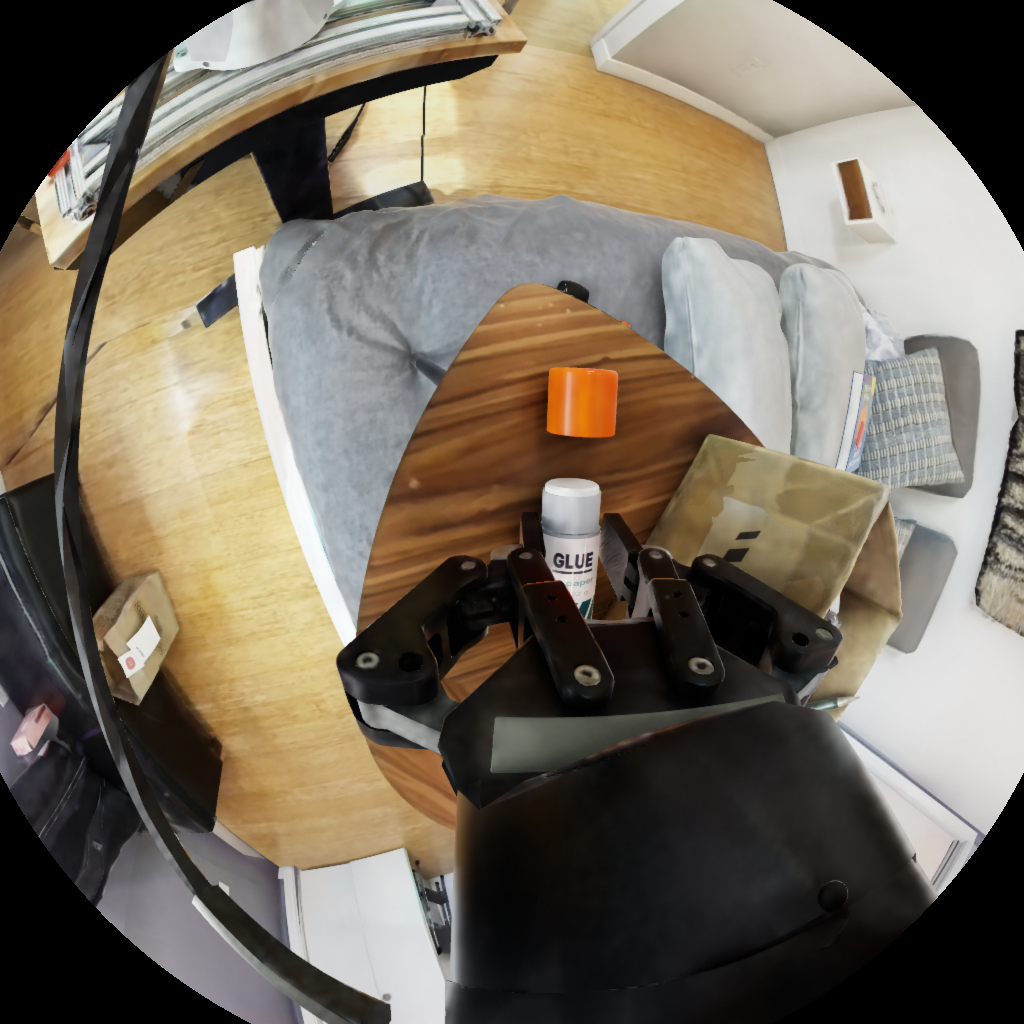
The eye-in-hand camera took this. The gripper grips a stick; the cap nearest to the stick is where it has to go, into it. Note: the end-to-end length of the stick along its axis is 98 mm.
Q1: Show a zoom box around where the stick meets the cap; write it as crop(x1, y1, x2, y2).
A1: crop(470, 350, 710, 590)
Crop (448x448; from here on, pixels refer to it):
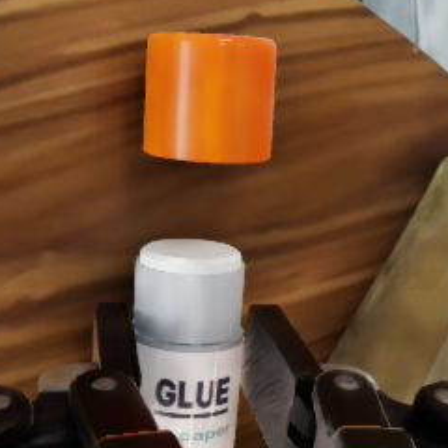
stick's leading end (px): (191,247)
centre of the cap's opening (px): (207,153)
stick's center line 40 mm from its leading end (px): (181,412)
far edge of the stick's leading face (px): (192,237)
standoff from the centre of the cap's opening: 21.2 mm
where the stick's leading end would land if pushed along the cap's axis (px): (196,152)
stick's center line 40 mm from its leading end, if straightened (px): (179,409)
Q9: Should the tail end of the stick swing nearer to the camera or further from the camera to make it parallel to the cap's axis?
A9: further
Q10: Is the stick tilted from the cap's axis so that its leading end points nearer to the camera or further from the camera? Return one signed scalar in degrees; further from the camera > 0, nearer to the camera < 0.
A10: +2
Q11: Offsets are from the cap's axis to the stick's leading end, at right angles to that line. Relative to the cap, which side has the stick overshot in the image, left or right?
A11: Left
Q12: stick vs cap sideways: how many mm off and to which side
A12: 2.4 mm, left
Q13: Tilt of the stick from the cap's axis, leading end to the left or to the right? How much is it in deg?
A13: left, 1°
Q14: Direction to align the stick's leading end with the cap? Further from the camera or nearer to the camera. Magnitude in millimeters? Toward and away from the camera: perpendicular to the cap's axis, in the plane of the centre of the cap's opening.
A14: Can't tell exactly from this view: somewhere between 13.0 mm nearer and 1.0 mm further. A closer look or another angle would help.
